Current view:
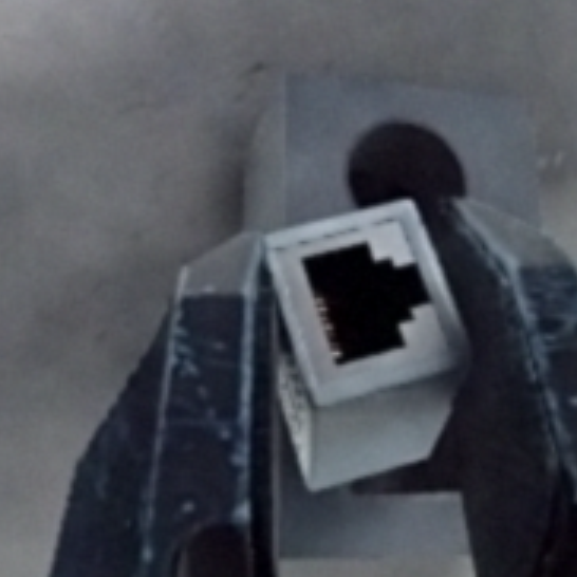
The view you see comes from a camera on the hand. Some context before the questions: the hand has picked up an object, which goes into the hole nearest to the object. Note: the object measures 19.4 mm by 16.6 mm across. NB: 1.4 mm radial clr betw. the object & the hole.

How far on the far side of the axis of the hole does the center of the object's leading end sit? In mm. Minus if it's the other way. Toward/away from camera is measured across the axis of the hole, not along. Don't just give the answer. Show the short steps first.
Leading end at x=348, y=408, hole at x=415, y=417
Gap along the axis ≈ 5.7 mm
Pushed straight in, it lands at x=337, y=412
Its miss has a component of 73.7 px to the near side
Scale that way ≈ 6.72 px/mm
Offset = 73.7 / 6.72 = 11.0 mm
So: -11.0
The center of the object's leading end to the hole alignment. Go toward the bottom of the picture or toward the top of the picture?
Down
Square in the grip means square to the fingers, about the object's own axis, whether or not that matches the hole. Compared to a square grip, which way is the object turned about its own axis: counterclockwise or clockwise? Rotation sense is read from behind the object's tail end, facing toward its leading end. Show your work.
Across its leading end, its midline runs from x=288, y=425 to x=407, y=391
Square in the fingers, that would run from x=286, y=409 to x=410, y=407
So it's rolled about 15° counterclockwise
So: Counterclockwise
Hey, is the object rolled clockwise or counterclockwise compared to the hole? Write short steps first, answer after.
Across its leading end, its midline runs from x=288, y=425 to x=407, y=391
Matched to the hole, that would run from x=286, y=410 to x=410, y=406
So it's rolled about 15° counterclockwise
So: Counterclockwise
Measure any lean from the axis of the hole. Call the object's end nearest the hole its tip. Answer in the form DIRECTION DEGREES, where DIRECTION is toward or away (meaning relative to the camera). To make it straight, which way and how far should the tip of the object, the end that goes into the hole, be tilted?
toward 9
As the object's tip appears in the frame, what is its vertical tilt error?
Tip tilted down
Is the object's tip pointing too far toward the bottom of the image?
Yes
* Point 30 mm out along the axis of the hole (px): x=508, y=392
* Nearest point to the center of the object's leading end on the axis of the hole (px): x=429, y=413
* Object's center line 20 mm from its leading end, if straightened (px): x=398, y=391
